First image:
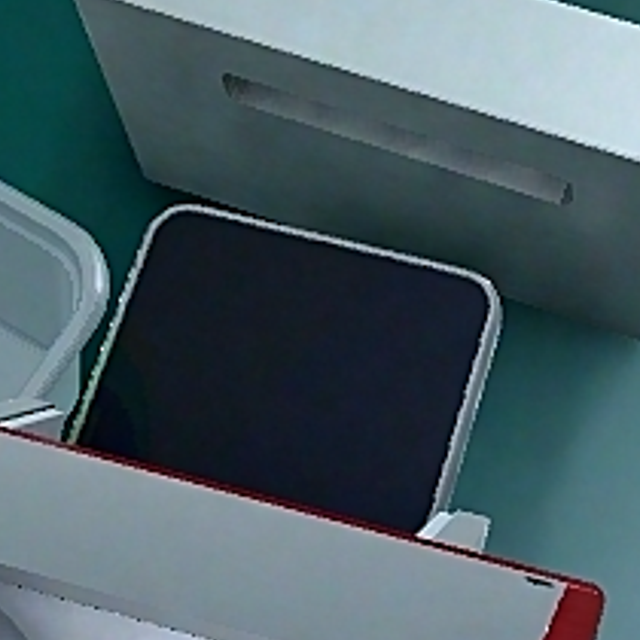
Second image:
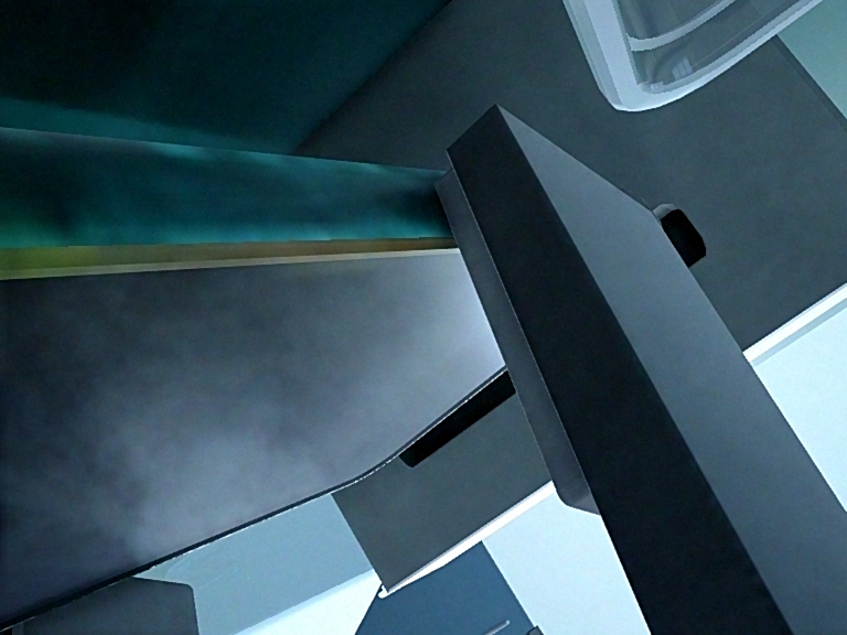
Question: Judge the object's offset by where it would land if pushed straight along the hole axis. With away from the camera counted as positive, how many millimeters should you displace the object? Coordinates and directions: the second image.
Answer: 3.9 mm
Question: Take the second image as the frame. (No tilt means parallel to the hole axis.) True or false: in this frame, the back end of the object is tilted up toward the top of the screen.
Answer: False
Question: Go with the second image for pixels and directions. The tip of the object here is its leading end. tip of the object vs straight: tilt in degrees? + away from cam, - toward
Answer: -3°
